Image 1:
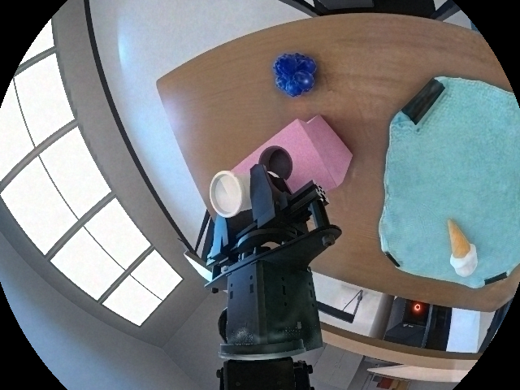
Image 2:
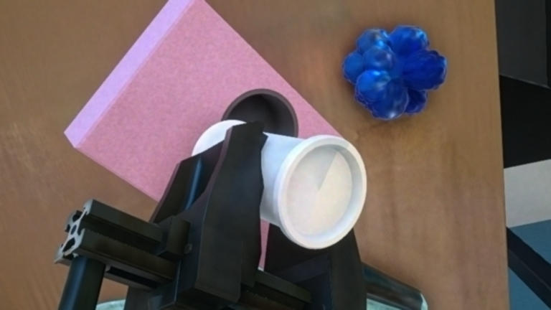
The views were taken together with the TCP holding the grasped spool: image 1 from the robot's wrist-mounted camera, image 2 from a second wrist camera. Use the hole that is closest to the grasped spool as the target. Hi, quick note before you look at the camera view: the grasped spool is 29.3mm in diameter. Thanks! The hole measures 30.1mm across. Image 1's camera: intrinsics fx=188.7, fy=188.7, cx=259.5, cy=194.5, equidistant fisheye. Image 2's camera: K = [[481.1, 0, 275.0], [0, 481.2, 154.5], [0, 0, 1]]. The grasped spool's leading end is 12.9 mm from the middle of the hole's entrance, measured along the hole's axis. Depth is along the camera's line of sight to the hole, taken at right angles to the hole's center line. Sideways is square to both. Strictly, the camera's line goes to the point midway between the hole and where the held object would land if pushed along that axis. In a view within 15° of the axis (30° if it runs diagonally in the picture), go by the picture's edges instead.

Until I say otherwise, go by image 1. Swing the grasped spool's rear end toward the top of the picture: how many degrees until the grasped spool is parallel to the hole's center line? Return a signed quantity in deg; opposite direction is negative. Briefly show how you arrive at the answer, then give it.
Leading end at (267, 189)
30 mm back along its center line: (244, 191)
If it were straight, that would be at (245, 196)
The difference has a component of 4.7 px toward the top of the picture
At about 1.45 px/mm, that's 4.7 / 1.45 = 3.2 mm
Its rear end leans asin(3.2 / 30) = 6° that way, so its leading end points toward the bottom of the picture
Answer: -6

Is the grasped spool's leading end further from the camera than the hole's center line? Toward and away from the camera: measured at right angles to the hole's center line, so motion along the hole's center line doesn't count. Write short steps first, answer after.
Image 1: leading end at (267, 189), hole at (274, 165)
Image 2: leading end at (230, 163), hole at (260, 134)
Let g be the gap along the axis, d the offset away from image 1's camera, and s the offset downward in image 1
s ≈ 18.7 mm
In image 1 it looks 7.8 mm out along the axis: 0.48 g + 0.87 d - 0.1 s = 7.8
In image 2 it looks -5.9 mm out along the axis: 0.5 g - 0.7 d - 0.51 s = -5.9
Solving: g = 12.9 mm, d = 4.0 mm
Answer: Yes

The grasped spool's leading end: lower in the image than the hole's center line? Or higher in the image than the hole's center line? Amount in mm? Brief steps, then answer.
Leading end at (267, 189), hole at (274, 165)
Gap along the axis ≈ 12.9 mm
Pushed straight in, it lands at (275, 186)
Its miss has a component of 21.5 px toward the bottom of the picture
Scale that way ≈ 1.15 px/mm
Offset = 21.5 / 1.15 = 18.7 mm
Answer: 18.7 mm lower
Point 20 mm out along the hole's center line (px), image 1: (262, 166)
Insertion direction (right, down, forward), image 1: [0.54, -0.19, 0.82]
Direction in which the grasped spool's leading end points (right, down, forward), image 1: [0.58, -0.08, 0.81]
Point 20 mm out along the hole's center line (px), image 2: (287, 144)
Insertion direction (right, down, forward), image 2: [-0.49, -0.21, 0.84]
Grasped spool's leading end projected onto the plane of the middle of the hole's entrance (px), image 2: (215, 155)

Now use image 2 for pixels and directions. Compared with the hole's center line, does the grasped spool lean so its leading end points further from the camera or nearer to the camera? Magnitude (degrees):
3 degrees nearer

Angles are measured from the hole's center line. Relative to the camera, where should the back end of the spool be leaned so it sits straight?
Toward the camera
